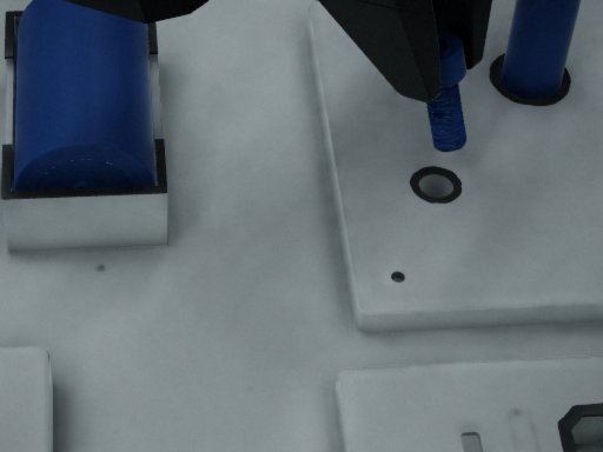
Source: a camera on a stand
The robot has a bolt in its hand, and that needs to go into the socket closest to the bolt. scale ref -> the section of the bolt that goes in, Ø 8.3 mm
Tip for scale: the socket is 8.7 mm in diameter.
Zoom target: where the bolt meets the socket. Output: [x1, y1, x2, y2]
[330, 50, 520, 240]
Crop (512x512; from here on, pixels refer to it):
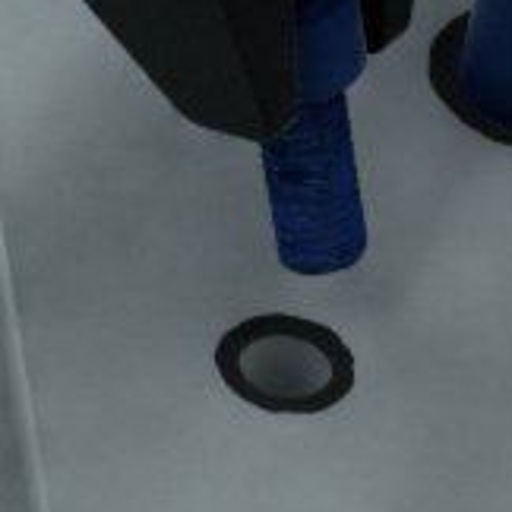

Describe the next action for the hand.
Tilt the bolt's rear end 16 deg right and 8 deg to the near side, pivoting on its lower end. Shift the bolt 2 mm left and 4 mm to the near side. Then guide it straight in.

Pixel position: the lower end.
(323, 252)

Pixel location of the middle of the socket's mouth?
(285, 363)

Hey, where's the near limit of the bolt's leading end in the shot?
(316, 279)

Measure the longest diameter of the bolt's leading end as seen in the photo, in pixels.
91 px

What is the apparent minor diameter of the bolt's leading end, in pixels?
52 px

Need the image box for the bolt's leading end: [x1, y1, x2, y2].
[278, 225, 368, 279]

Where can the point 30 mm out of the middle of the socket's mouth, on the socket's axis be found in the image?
(328, 132)

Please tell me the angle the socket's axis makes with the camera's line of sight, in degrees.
43 deg

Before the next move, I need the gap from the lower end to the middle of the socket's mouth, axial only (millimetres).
11 mm

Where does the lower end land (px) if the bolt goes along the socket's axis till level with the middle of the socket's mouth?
(308, 333)
